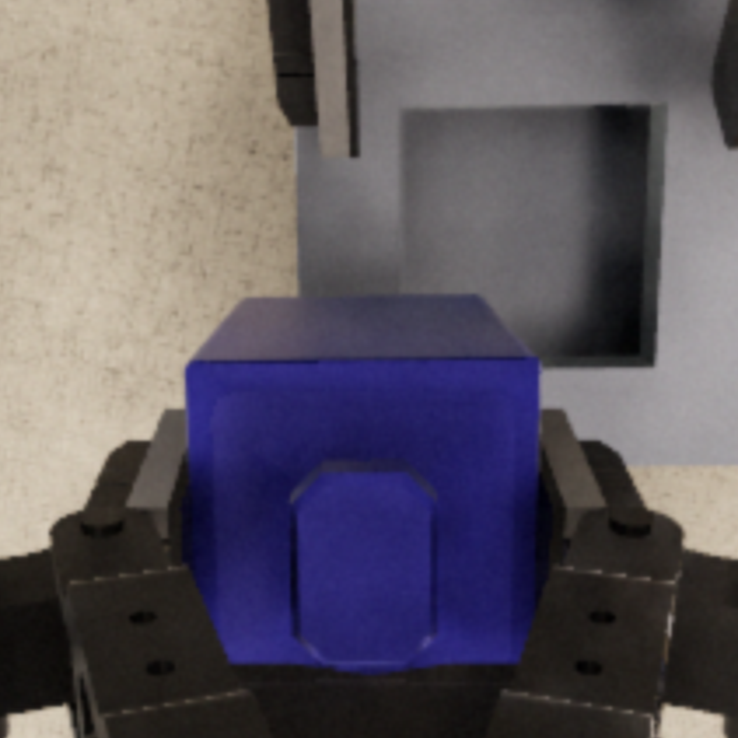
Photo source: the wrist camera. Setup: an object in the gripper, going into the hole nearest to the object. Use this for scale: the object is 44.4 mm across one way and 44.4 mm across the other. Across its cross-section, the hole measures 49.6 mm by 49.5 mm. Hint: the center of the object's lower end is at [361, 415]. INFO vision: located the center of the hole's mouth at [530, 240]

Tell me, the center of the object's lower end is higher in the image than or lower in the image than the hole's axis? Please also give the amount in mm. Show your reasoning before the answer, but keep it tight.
Leading end at [361, 415], hole at [530, 240]
Gap along the axis ≈ 13.1 mm
Pushed straight in, it lands at [362, 402]
Its miss has a component of 162.6 px toward the bottom of the picture
Scale that way ≈ 5.2 px/mm
Offset = 162.6 / 5.2 = 31.3 mm
Answer: lower, 31.3 mm

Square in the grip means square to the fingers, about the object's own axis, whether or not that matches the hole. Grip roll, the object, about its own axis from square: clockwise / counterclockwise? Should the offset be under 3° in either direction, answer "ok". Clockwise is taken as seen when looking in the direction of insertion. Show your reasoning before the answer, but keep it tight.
Across its leading end, its midline runs from [242, 416] to [481, 414]
Square in the fingers, that would run from [242, 415] to [481, 415]
So it's rolled about 1° counterclockwise
Answer: ok

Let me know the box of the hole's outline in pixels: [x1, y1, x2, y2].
[398, 101, 668, 371]

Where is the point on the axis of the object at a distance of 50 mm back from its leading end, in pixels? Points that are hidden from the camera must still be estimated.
[362, 479]

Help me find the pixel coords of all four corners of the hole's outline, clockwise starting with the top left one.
[398, 105], [668, 101], [656, 368], [399, 371]

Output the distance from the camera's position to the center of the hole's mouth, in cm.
25.1 cm

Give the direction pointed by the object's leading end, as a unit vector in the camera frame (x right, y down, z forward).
[0.01, -0.24, 0.97]

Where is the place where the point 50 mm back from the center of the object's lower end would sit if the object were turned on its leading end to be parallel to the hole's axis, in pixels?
[357, 482]
